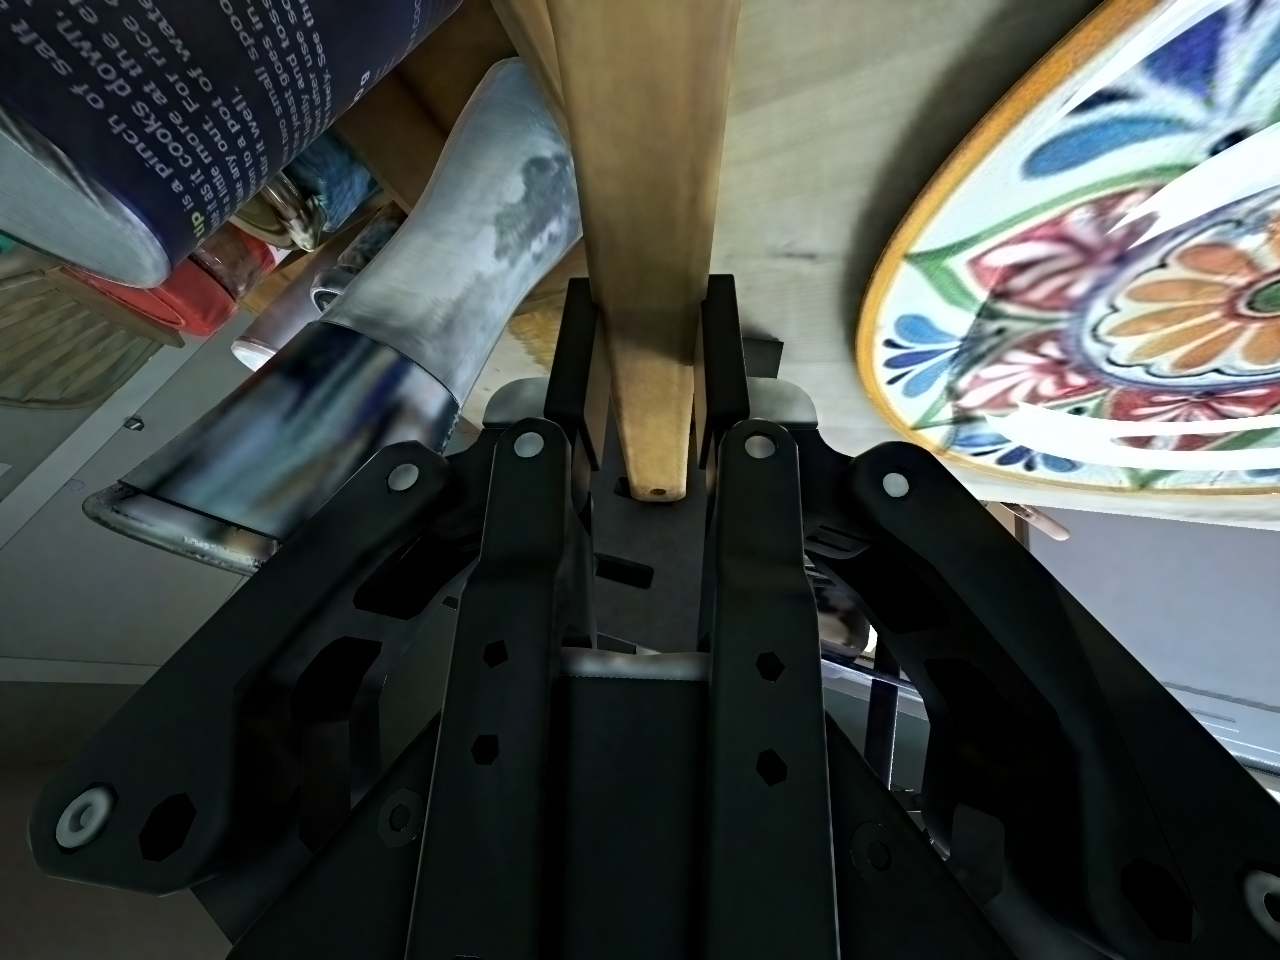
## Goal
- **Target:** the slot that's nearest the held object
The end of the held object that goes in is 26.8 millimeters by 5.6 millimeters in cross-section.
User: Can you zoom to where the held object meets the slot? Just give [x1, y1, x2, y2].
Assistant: [540, 370, 720, 550]
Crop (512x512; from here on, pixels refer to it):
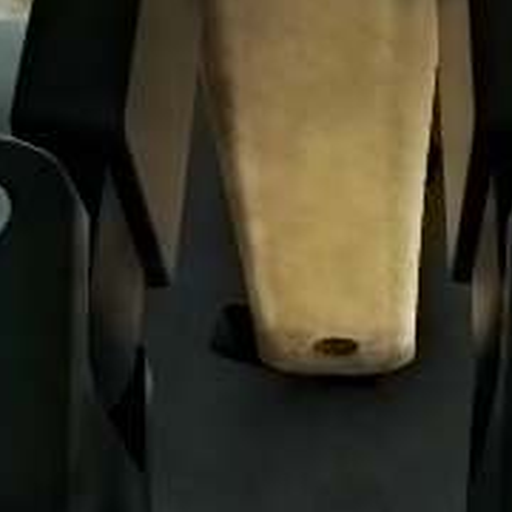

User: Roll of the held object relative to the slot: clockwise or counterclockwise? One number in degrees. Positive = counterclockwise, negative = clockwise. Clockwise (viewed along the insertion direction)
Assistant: 16
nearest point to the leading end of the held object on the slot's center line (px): (295, 340)
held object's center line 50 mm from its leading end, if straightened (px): (303, 224)
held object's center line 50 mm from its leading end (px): (332, 242)
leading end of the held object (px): (337, 360)
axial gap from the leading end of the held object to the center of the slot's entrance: 2 mm
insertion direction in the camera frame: [0.14, 0.42, 0.90]
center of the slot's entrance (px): (297, 344)

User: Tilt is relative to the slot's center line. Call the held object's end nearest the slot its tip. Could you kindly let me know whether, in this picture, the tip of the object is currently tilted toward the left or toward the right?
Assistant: The tip is tilted toward the left.

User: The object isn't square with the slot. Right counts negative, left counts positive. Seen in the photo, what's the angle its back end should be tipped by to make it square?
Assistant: 4°
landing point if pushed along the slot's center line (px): (338, 364)

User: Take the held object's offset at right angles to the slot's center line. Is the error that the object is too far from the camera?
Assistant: No

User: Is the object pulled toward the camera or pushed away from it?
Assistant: pulled

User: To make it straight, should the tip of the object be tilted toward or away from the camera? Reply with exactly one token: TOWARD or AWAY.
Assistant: TOWARD
